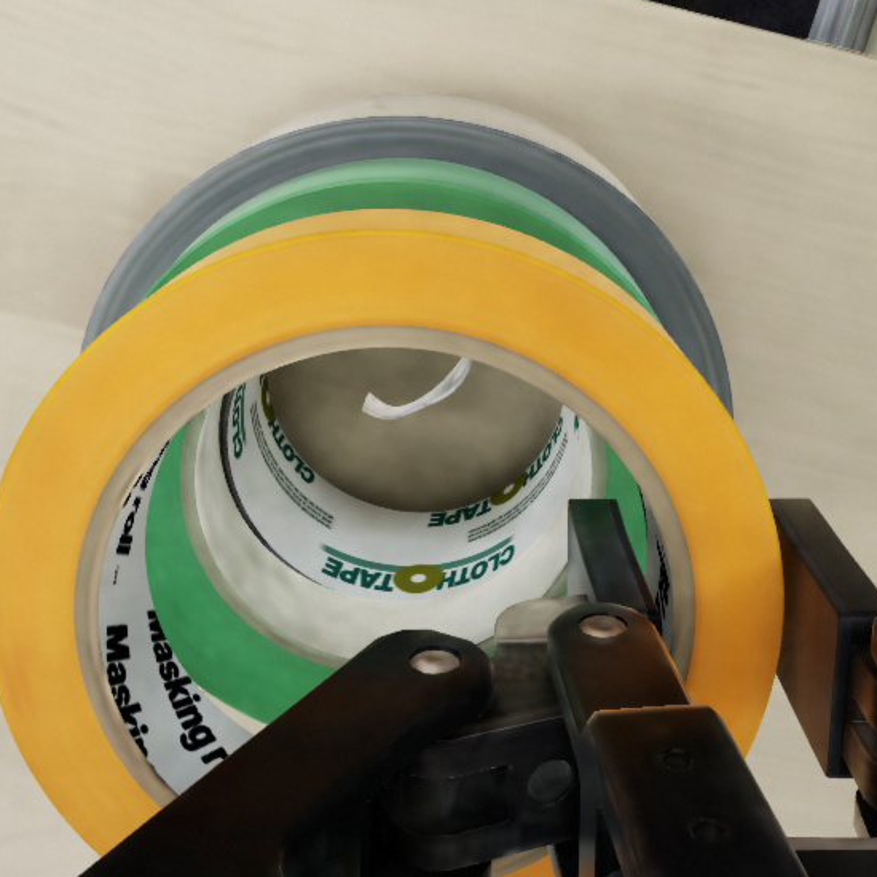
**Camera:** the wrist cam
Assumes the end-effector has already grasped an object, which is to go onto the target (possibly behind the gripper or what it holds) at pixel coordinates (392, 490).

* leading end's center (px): (396, 556)
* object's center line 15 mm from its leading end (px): (389, 601)
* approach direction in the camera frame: [0.00, -0.30, 0.95]
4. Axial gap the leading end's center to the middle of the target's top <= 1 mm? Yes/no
no
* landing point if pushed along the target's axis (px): (411, 452)
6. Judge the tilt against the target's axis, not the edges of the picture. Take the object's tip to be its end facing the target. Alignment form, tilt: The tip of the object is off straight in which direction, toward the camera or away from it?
The tip is off straight by 4° away from the camera.
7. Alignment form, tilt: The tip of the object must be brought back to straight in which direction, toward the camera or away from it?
The tip must be brought back 4° toward the camera.
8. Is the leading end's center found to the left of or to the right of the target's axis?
right
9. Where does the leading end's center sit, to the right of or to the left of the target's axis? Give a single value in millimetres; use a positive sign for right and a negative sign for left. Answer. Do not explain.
2.4
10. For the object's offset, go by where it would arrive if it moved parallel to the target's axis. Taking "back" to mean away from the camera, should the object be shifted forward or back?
back
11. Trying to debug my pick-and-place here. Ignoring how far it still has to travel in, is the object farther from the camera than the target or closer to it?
Closer
